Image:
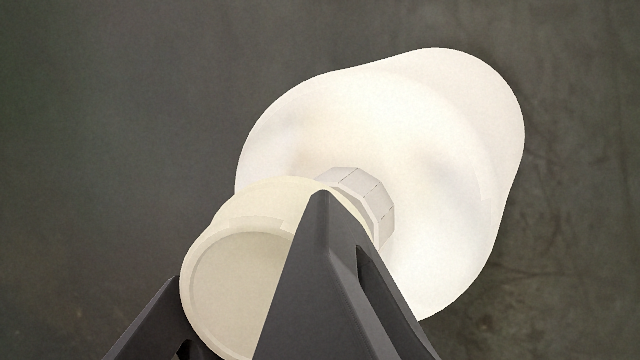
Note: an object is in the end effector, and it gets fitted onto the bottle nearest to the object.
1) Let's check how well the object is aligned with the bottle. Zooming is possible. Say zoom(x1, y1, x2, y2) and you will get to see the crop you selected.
zoom(220, 60, 520, 360)
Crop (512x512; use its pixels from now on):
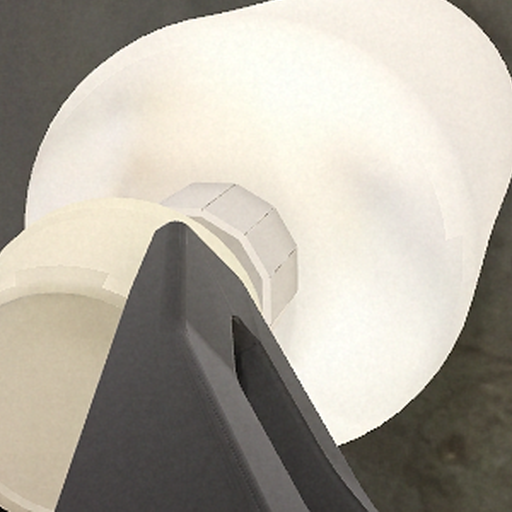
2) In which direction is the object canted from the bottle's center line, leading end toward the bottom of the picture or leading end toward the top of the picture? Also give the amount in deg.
Up, 4 degrees
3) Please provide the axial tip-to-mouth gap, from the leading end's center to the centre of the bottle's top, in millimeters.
38.6 mm
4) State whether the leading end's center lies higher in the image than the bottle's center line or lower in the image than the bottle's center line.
Higher
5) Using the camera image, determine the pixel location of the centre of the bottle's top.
(182, 295)
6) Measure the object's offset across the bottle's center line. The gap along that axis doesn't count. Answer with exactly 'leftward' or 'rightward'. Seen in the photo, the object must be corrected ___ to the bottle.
leftward
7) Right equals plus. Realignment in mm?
-4.0 mm
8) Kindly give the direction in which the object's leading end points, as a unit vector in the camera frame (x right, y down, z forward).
[0.21, -0.29, 0.93]
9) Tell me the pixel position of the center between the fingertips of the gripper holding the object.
(71, 327)
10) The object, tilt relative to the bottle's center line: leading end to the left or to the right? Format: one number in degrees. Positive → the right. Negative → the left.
-6
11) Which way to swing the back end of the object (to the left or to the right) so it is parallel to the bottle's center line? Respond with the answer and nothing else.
Left
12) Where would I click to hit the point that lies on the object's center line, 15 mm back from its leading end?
(94, 375)
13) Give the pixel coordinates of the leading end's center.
(123, 330)
